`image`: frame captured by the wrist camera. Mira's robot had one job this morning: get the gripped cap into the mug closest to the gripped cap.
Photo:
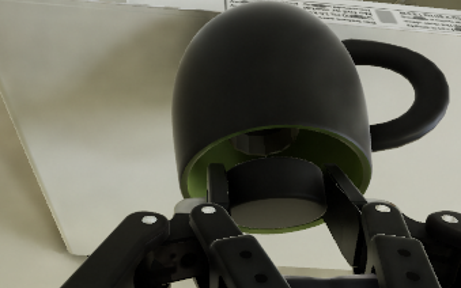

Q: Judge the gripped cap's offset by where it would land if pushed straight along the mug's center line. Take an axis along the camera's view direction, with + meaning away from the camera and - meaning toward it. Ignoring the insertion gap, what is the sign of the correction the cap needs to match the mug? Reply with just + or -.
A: +
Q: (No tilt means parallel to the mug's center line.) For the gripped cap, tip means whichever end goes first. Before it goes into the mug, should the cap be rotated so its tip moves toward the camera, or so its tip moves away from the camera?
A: It should be rotated so its tip moves away from the camera.
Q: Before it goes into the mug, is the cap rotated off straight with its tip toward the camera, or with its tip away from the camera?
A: It's rotated with its tip toward the camera.
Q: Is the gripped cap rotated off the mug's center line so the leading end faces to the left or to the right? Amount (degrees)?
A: Right, 1°
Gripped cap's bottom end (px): (270, 177)
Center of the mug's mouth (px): (273, 188)
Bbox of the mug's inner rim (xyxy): [186, 128, 364, 230]
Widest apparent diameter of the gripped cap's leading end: 100 px
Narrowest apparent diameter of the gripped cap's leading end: 39 px
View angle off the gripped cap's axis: 67°
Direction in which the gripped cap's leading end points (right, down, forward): [0.00, -0.90, 0.44]
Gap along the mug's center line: 5.7 mm
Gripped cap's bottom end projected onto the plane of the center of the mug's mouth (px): (269, 166)
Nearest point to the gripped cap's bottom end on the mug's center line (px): (274, 198)
